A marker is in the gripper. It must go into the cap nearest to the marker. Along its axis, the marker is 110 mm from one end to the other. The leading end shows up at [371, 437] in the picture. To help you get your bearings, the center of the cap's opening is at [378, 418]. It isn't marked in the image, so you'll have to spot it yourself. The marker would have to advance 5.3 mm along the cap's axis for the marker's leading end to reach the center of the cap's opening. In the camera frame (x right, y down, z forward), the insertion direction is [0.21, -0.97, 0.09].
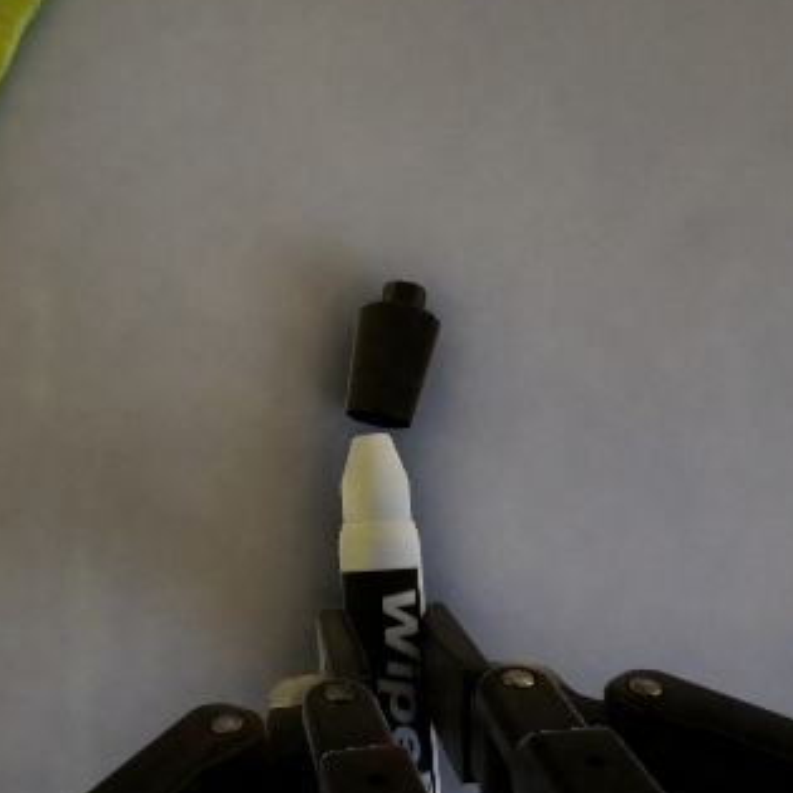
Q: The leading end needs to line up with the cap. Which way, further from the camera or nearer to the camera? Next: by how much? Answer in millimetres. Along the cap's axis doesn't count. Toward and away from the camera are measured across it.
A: Hard to tell from this view: somewhere between 0.0 mm and 11.0 mm further. I'd look again from closer, or from another side.
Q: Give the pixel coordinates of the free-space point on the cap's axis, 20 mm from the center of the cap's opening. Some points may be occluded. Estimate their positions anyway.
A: [360, 505]
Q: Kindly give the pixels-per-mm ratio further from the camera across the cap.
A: 1.0
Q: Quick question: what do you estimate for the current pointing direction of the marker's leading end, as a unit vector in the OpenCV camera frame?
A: [-0.06, -1.00, 0.07]
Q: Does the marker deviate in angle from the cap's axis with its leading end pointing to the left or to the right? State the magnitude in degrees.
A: left, 16°
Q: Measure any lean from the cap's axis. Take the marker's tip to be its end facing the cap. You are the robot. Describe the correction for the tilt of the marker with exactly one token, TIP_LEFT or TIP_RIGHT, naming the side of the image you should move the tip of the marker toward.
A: TIP_RIGHT
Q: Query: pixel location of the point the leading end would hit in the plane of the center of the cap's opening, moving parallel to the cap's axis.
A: [376, 413]
